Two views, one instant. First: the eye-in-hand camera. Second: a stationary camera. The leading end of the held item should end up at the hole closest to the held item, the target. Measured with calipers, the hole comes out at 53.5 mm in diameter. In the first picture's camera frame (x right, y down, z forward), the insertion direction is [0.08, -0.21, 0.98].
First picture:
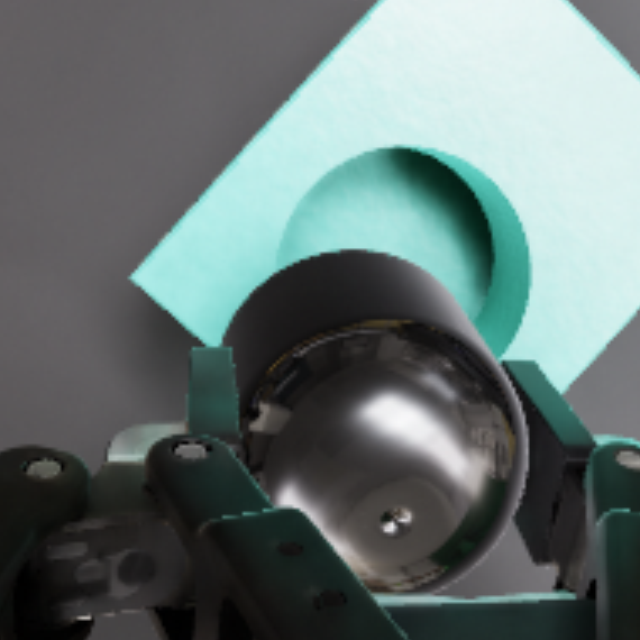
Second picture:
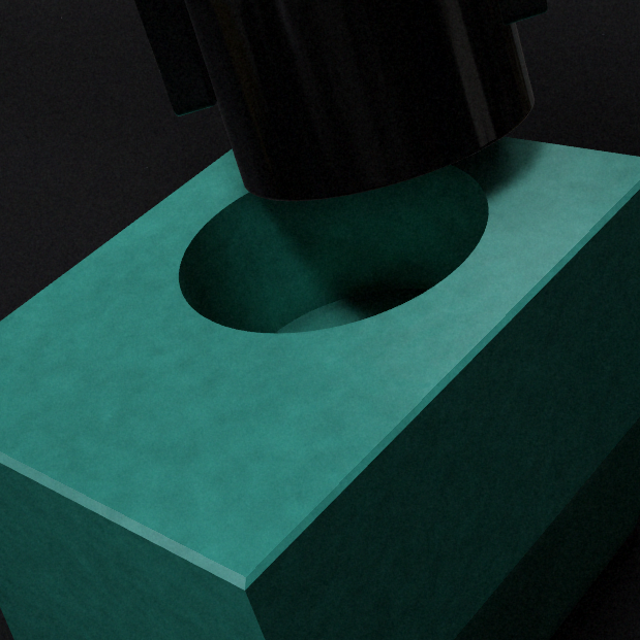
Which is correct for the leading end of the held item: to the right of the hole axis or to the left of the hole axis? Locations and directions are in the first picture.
Left
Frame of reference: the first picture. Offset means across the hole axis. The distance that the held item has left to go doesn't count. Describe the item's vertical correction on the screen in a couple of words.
Move it up
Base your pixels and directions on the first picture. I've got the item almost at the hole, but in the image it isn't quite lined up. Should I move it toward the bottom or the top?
top
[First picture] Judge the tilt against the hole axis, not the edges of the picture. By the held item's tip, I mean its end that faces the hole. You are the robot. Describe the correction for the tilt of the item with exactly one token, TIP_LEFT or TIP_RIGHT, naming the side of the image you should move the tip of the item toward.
TIP_RIGHT
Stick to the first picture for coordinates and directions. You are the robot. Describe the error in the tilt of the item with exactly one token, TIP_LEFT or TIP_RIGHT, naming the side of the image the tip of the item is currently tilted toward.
TIP_LEFT
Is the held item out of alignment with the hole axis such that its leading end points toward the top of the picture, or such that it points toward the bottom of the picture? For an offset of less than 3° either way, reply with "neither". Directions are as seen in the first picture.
Up
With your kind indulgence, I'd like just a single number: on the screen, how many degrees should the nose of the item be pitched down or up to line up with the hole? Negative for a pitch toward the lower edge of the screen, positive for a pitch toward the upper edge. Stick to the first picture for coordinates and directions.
-10°
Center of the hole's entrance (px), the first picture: (406, 278)
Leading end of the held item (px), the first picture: (347, 375)
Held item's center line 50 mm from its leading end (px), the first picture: (391, 512)
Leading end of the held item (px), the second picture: (385, 138)
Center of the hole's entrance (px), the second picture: (329, 236)
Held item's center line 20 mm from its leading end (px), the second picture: (354, 29)
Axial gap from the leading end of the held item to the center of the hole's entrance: 5.9 mm
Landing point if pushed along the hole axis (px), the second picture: (392, 167)
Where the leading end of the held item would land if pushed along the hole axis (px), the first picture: (344, 368)
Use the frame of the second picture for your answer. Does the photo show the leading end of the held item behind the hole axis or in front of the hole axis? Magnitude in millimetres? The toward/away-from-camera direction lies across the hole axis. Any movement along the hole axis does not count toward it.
Behind, 17.9 mm
